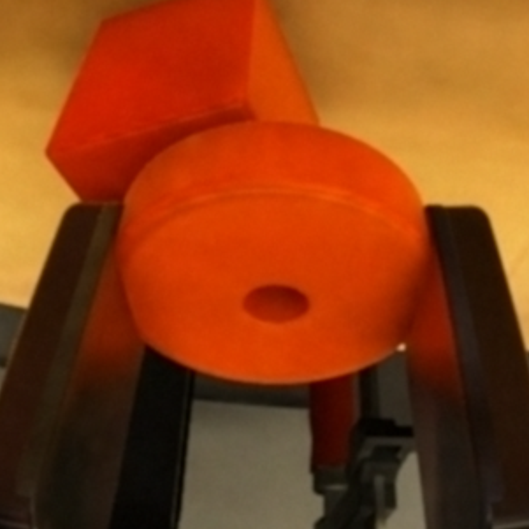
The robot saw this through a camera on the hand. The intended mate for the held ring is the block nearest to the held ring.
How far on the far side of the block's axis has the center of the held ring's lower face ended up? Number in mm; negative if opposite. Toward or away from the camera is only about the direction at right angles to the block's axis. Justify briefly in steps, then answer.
Leading end at x=274, y=238, block at x=191, y=216
Gap along the axis ≈ 5.9 mm
Pushed straight on, it lands at x=275, y=203
Its miss has a component of 21.5 px towards the camera
Scale that way ≈ 5.07 px/mm
Offset = 21.5 / 5.07 = 4.2 mm
Answer: -4.2

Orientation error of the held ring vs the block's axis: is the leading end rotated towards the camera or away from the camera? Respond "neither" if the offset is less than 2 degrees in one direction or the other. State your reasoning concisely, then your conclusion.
Leading end at x=274, y=238
10 mm back along its center line: x=271, y=304
If it were straight, that would be at x=271, y=307
The difference has a component of 2.8 px towards the camera
At about 4.89 px/mm, that's 2.8 / 4.89 = 0.6 mm
Its tail end leans asin(0.6 / 10) = 3° that way, so its leading end points away from the camera
Answer: Away

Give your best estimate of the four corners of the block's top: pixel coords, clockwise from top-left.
x=37, y=152, x=243, y=96, x=329, y=267, x=155, y=298

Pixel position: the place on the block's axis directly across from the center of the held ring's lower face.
x=185, y=250

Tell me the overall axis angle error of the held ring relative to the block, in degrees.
3 degrees
